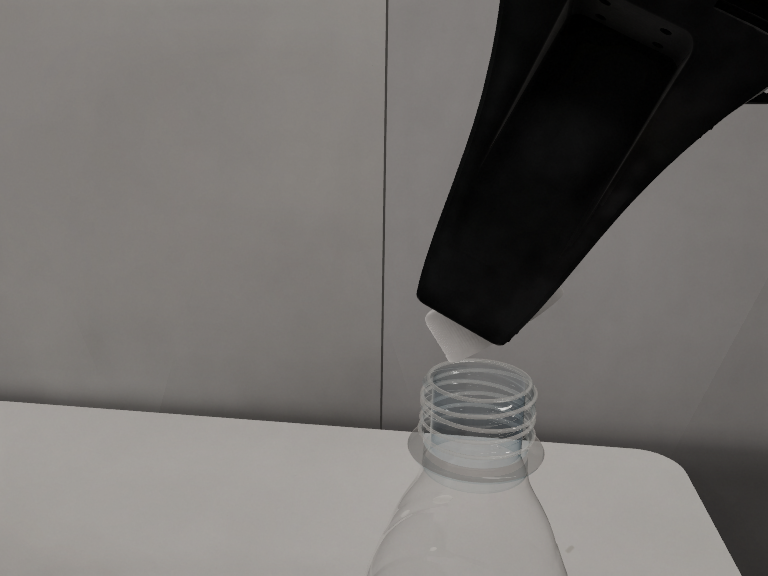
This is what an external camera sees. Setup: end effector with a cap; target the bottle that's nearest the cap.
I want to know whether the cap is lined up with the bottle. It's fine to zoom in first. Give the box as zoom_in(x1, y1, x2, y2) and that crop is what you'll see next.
zoom_in(360, 180, 630, 450)
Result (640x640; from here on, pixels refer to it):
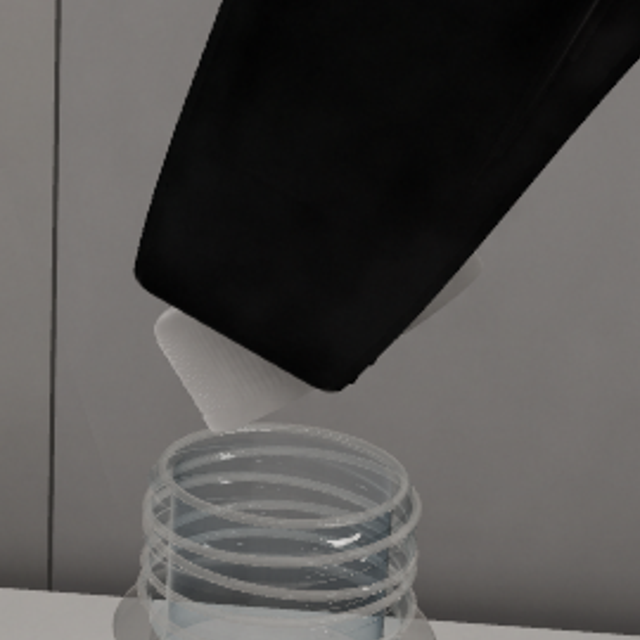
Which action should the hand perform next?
Tilt the cap's rear end 36 deg right and 11 deg to the near side, pivoting on its leading end. Move the cap 5.4 mm left and 5.8 mm to the near side. Then guide it straight on.
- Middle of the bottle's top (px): (282, 468)
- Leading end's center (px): (345, 347)
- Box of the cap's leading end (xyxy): [211, 262, 484, 432]
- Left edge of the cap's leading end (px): (211, 427)
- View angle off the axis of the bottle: 67 deg
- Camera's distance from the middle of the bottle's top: 16.7 cm
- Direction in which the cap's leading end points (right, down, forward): [0.53, 0.85, -0.02]
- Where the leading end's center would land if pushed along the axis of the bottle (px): (338, 450)
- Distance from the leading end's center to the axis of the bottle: 7.9 mm
